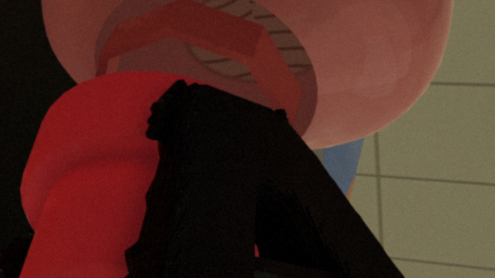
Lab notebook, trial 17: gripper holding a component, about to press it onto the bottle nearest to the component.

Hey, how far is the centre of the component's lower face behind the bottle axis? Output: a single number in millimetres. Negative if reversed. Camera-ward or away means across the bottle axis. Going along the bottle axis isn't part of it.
5

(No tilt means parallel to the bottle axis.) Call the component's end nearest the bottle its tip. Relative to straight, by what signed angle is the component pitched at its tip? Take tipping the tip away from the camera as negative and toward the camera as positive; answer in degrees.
+3°

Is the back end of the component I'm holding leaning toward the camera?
No.

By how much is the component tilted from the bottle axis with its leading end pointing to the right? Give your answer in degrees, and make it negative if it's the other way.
-8

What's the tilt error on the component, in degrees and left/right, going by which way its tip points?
8° left

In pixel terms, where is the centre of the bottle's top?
[184, 117]

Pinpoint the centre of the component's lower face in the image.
[162, 166]

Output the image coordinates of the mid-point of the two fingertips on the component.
[146, 165]

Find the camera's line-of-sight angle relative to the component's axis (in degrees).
49

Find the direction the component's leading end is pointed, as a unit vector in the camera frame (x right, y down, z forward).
[0.23, -0.66, 0.71]

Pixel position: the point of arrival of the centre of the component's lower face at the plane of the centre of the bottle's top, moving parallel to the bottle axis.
[174, 138]

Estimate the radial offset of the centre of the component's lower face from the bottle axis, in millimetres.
5
